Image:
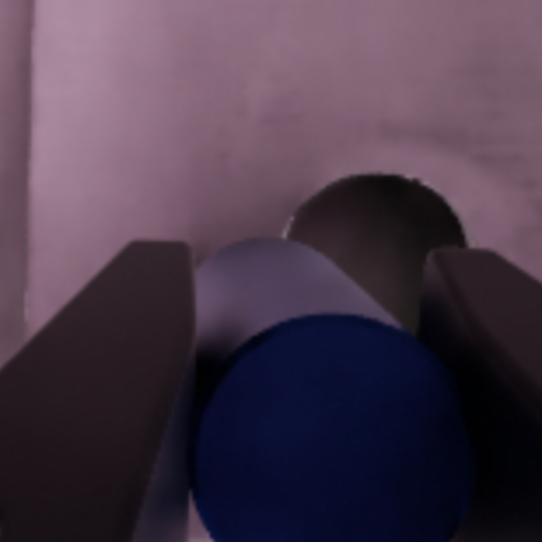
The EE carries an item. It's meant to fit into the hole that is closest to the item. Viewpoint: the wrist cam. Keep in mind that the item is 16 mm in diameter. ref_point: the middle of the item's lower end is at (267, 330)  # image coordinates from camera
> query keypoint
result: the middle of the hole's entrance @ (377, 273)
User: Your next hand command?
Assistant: Tilt the item's back end 7° to the left, pivoting on its leading end. Move the item 9.3 mm to the right and 4.7 mm toward the top of the picture. Then slide it straight in.
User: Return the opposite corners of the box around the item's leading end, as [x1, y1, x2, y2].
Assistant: [172, 236, 361, 424]
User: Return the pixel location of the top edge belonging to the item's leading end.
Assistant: (267, 236)
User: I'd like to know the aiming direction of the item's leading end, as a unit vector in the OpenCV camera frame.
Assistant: [0.00, -0.03, 1.00]
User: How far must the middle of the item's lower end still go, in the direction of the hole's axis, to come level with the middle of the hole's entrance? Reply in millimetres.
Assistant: Unclear when looking along the axis: about 0 to 12 mm. A look from the side would settle it.
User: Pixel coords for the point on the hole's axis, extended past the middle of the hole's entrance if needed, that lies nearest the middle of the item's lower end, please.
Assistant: (378, 276)
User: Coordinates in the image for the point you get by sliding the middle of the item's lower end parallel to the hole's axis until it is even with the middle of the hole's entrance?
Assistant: (268, 327)
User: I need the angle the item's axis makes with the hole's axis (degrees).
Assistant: 7
